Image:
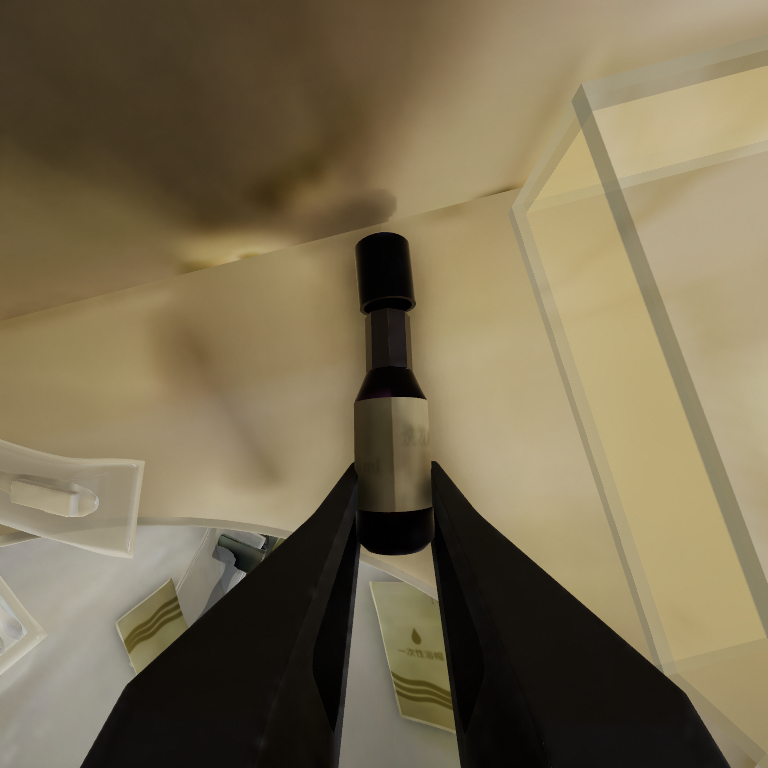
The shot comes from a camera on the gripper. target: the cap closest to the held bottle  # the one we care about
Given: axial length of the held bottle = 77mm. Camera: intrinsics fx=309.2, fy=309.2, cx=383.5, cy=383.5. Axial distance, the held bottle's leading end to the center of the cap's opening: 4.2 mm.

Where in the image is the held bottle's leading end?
[387, 318]
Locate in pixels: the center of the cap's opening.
[387, 307]
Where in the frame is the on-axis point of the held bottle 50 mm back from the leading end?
[392, 456]
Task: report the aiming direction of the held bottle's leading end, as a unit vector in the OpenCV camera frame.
[-0.03, -0.98, 0.22]
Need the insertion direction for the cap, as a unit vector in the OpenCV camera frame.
[-0.10, -0.99, 0.12]
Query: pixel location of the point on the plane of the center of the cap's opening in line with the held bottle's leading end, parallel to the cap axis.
[386, 307]
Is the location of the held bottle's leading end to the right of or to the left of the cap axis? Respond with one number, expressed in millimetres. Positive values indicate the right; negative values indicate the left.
-1
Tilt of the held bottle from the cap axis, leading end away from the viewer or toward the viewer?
away
